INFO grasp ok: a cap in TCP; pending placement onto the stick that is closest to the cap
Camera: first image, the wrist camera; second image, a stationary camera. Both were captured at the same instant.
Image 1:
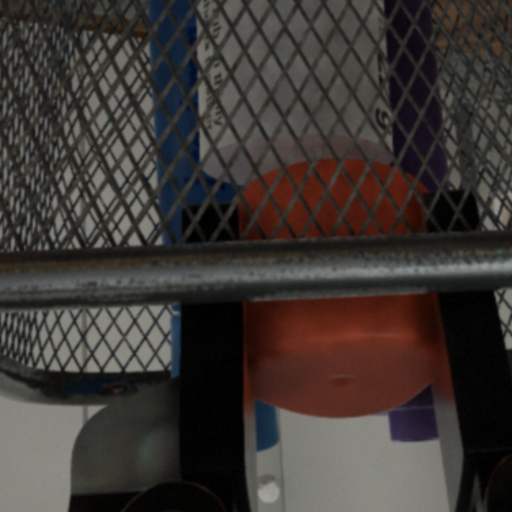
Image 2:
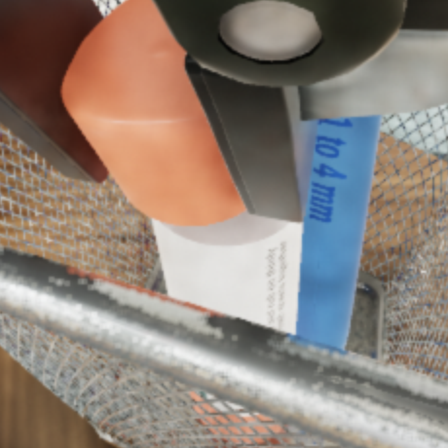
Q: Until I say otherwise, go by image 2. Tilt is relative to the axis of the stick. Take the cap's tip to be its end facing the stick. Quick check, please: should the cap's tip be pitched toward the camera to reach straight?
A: Yes
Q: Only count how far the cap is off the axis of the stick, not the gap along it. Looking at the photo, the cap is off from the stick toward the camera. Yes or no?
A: No
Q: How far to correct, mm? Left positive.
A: -4.0 mm
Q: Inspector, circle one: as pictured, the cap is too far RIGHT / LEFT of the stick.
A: Left
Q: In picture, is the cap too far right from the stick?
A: No
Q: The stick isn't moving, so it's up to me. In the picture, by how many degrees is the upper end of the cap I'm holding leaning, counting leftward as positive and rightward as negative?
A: 6.1°
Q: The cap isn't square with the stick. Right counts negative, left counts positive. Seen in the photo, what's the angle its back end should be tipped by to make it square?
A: -6.1°
